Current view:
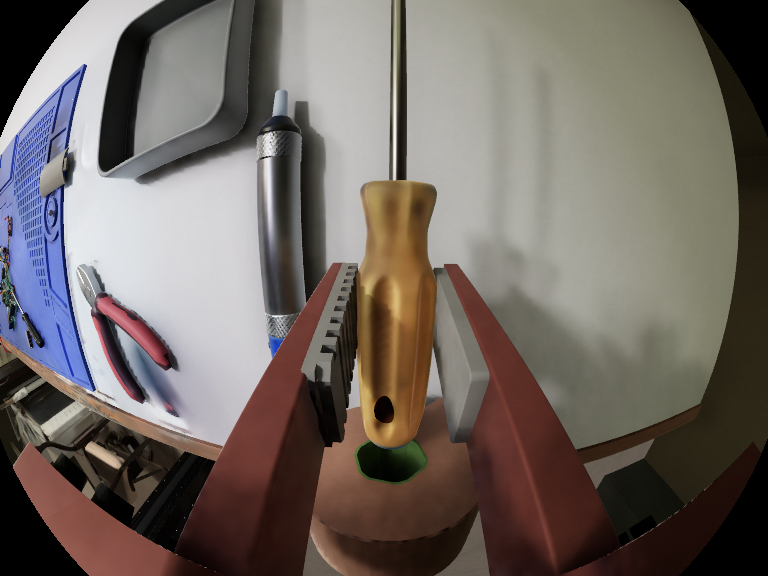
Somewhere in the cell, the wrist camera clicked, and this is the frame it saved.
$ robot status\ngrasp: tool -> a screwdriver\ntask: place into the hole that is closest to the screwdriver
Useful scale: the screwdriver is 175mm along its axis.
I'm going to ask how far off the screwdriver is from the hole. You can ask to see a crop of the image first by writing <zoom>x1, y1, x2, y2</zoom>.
<zoom>220, 170, 600, 550</zoom>
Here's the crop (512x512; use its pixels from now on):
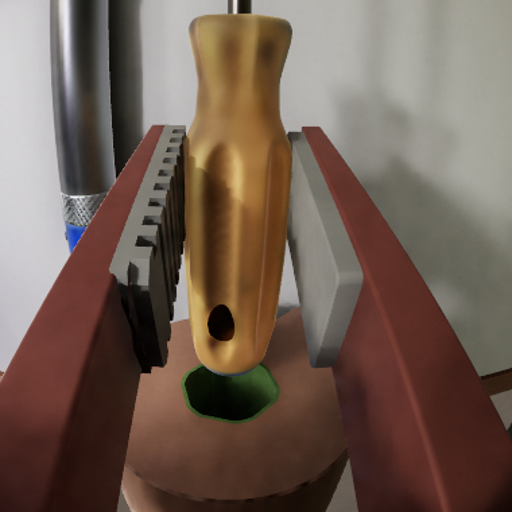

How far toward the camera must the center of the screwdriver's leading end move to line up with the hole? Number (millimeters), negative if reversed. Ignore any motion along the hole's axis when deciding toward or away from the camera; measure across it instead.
5.8

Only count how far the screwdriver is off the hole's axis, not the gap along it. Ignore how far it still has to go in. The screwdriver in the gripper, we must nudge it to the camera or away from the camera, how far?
To the camera, 5.8 mm.

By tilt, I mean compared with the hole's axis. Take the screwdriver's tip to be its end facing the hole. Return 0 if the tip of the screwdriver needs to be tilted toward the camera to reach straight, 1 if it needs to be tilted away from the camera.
0
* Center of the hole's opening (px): (229, 386)
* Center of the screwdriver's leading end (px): (230, 361)
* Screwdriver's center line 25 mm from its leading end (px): (233, 278)
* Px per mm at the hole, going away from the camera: 2.9
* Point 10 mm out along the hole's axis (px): (230, 357)
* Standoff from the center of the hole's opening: 3.6 mm
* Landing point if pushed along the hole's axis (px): (230, 371)
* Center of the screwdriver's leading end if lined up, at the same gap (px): (230, 376)
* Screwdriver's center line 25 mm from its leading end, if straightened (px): (231, 275)
